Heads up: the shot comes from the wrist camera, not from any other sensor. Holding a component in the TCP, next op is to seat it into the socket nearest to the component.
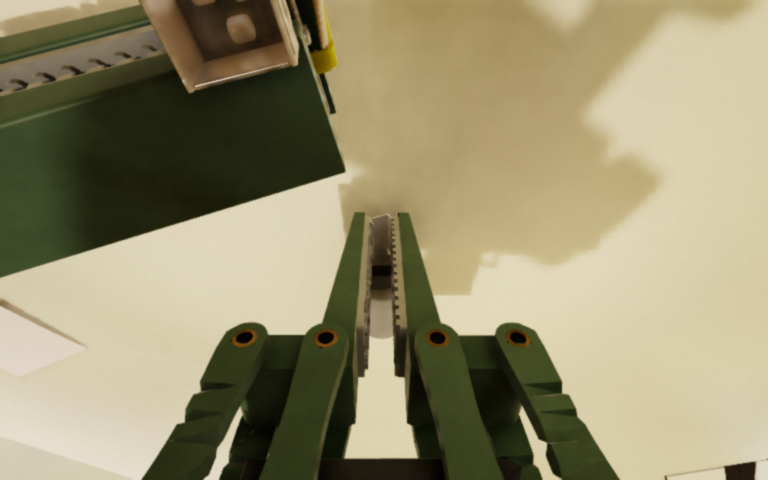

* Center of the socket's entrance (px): x=379, y=270
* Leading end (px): x=380, y=253
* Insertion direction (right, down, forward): [0.03, 0.76, 0.65]
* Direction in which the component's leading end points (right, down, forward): [-0.01, 0.77, 0.63]
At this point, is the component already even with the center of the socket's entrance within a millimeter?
No
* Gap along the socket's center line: 3 mm
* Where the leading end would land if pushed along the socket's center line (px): x=380, y=258
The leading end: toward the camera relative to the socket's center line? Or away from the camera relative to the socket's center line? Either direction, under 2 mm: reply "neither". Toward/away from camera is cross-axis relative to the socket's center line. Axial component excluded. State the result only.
Away
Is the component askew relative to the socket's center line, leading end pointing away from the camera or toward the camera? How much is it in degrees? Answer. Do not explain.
1.1° toward
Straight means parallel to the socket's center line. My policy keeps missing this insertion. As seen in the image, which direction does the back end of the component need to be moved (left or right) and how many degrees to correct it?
Left, 2.1 degrees
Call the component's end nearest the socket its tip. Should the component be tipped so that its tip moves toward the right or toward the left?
Its tip should move toward the right.
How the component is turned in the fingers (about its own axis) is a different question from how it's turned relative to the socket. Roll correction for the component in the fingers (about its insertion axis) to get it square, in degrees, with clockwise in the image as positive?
23.2°
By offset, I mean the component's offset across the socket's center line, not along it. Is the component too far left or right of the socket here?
right
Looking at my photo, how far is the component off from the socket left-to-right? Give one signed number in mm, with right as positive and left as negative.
+1 mm
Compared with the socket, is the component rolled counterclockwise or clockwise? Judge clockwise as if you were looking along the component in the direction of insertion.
Counterclockwise
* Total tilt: 2.4°
